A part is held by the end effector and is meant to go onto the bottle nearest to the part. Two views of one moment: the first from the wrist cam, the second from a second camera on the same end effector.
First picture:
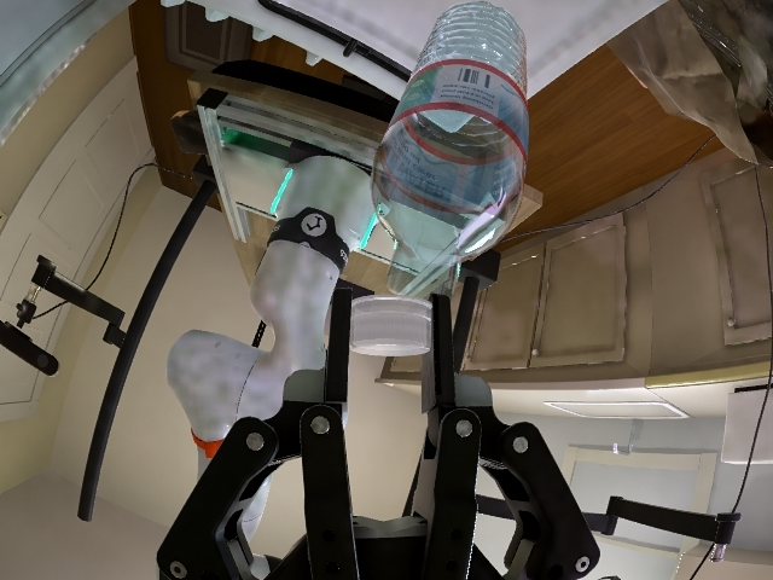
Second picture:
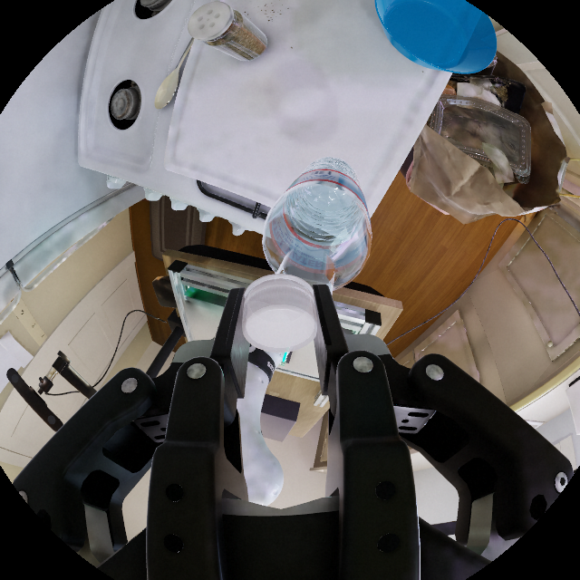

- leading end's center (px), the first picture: [390, 306]
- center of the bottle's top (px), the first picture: [418, 290]
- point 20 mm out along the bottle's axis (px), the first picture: [403, 346]
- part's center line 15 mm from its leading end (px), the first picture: [389, 351]
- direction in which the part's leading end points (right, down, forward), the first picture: [0.02, -0.95, 0.31]
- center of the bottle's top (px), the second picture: [302, 290]
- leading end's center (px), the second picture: [279, 302]
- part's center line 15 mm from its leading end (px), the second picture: [280, 333]
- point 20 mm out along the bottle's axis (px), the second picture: [292, 326]
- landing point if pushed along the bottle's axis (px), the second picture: [284, 289]
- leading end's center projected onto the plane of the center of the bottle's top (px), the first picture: [397, 285]
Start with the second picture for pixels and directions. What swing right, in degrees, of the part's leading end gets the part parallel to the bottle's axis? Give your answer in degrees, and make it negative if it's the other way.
15
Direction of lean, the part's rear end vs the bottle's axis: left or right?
right
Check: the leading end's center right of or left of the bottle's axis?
left
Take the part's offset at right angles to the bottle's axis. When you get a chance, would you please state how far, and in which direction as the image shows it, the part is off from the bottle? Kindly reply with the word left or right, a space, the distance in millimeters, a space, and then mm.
left 7.1 mm
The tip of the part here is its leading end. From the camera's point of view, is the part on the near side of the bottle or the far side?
The far side.
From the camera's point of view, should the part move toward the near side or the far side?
Toward the near side.
